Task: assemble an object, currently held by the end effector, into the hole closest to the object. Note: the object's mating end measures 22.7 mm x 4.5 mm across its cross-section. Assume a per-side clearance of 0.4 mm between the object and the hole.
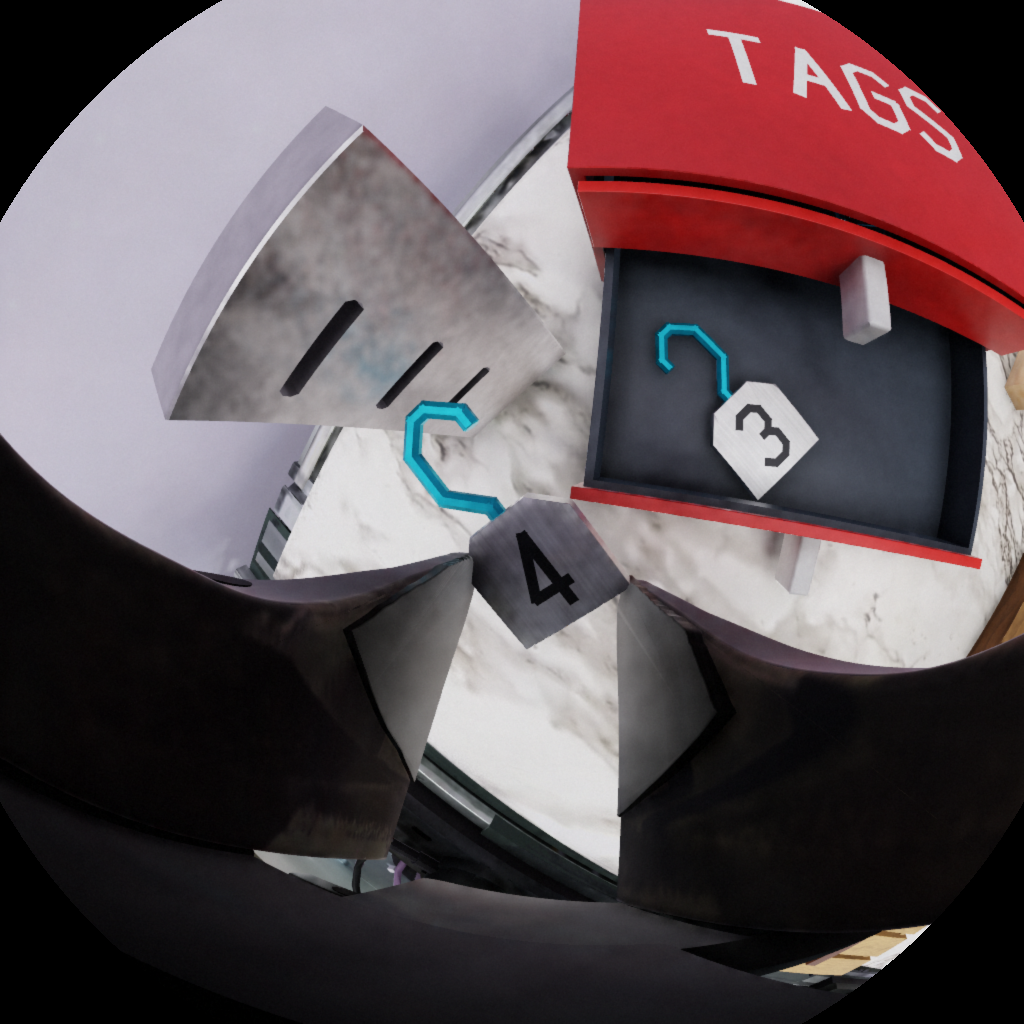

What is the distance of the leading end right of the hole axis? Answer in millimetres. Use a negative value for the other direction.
-3.8
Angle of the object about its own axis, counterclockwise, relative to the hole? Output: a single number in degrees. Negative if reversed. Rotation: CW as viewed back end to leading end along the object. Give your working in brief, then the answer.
Across its leading end, its midline runs from [403, 419] to [427, 396]
Matched to the hole, that would run from [403, 419] to [427, 396]
So it's rolled about 0°
=> 0
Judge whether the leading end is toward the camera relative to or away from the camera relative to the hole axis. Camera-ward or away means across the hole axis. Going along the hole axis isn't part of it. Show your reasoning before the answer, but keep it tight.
Leading end at [415, 408], hole at [408, 376]
Gap along the axis ≈ 5.0 mm
Pushed straight in, it lands at [404, 395]
Its miss has a component of 12.4 px away from the camera
Scale that way ≈ 1.82 px/mm
Offset = 12.4 / 1.82 = 6.8 mm
=> away
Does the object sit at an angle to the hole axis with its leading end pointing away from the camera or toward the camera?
toward
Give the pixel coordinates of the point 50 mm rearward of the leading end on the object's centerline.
[533, 559]
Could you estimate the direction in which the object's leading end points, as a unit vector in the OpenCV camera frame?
[-0.62, -0.79, -0.05]
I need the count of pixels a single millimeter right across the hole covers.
4.0
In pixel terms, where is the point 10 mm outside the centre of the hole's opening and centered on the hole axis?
[431, 403]
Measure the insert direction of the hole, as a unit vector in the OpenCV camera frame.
[-0.62, -0.78, 0.09]
